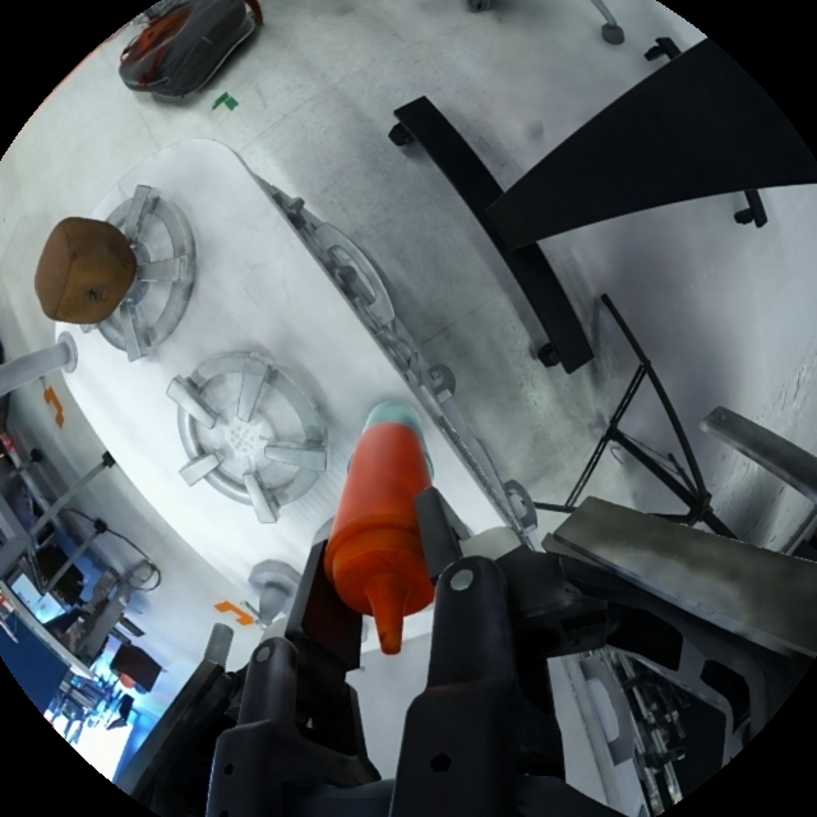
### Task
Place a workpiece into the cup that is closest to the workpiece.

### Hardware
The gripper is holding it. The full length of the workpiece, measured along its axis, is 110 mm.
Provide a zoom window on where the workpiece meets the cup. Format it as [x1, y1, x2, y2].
[140, 250, 630, 740]
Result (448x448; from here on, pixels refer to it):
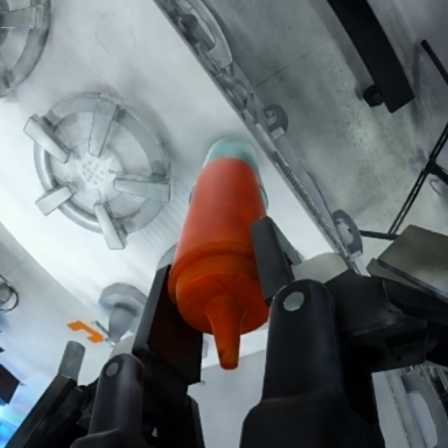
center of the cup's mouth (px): x=228, y=206
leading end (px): x=227, y=186
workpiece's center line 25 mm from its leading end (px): x=227, y=206
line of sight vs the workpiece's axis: 22 degrees
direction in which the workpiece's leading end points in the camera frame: [-0.05, -0.25, 0.97]
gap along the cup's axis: 6.1 mm
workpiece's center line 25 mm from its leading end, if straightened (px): x=225, y=211
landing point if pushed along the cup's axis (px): x=228, y=180

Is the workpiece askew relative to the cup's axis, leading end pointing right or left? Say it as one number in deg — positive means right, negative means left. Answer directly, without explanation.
-2

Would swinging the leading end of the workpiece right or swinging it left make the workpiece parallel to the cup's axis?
right

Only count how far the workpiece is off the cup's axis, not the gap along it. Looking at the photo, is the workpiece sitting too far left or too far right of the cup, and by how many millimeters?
Too far left, 1.4 mm

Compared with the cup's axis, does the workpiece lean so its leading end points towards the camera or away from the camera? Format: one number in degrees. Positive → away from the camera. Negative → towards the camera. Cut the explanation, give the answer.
6

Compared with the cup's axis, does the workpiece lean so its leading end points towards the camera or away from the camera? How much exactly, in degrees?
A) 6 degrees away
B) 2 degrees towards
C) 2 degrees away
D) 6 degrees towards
A

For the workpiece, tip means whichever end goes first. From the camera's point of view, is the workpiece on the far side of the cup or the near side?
The near side

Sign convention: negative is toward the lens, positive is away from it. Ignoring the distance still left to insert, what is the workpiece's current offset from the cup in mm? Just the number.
-17.0
